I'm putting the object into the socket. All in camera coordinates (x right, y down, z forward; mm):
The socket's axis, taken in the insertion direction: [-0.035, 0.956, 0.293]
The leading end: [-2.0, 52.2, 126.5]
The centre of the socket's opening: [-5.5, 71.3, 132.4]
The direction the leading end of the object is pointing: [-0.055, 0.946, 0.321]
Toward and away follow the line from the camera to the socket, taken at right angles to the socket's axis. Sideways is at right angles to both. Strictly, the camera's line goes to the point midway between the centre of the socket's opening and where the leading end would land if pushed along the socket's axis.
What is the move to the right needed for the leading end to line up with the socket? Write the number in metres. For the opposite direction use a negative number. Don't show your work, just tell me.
-0.003

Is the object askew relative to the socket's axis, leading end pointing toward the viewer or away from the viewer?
Away

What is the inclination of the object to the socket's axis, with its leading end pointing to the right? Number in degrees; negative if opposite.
-1.2
